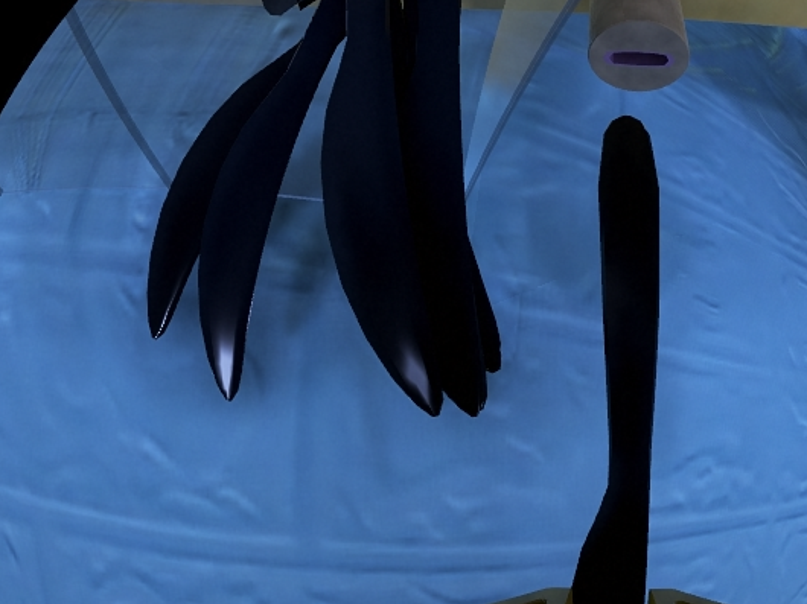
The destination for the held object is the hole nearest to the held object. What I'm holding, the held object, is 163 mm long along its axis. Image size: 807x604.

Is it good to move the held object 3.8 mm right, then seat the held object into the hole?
No. Swing the held object's back end 4.2° towards the camera, pivoting on its leading end. Then make that move, and push it straight in.
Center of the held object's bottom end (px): (626, 118)
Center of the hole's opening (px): (639, 58)
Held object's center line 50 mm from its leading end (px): (625, 312)
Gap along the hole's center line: 23.1 mm
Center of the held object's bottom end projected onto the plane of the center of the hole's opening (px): (625, 60)
